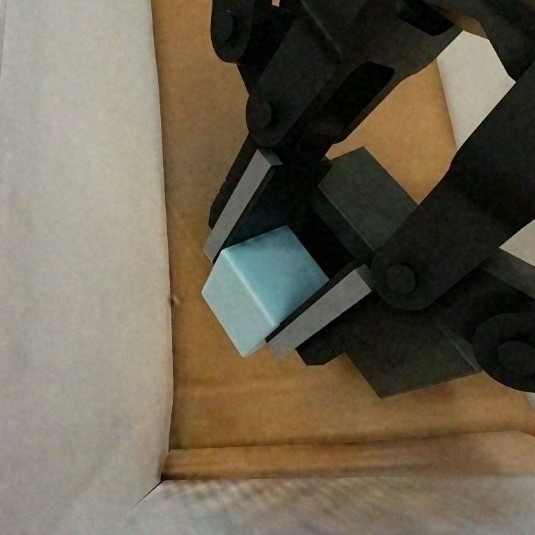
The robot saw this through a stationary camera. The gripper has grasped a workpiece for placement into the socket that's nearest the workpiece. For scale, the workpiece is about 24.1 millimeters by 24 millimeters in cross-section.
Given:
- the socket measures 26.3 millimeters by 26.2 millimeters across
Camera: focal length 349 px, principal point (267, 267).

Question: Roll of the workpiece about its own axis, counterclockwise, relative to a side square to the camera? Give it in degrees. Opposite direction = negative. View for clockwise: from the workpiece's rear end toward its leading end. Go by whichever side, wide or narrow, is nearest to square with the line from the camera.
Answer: +14
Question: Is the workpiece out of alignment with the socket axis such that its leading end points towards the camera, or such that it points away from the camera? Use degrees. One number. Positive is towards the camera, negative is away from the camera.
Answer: -7
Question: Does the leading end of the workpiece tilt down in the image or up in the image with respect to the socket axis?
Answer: Down
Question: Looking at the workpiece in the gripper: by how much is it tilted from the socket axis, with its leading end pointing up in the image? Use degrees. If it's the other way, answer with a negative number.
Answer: -3
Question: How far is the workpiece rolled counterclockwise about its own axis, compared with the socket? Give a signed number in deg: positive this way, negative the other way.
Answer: 0
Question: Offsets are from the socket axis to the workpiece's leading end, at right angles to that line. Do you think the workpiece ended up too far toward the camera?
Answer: No
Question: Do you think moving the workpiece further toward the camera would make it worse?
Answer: No
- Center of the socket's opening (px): (318, 260)
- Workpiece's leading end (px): (294, 275)
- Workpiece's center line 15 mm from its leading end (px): (257, 294)
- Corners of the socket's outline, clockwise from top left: (308, 202), (368, 274), (326, 310), (279, 249)
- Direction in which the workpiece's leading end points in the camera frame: [0.74, -0.34, 0.58]
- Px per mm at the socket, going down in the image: 3.3
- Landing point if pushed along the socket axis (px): (310, 265)
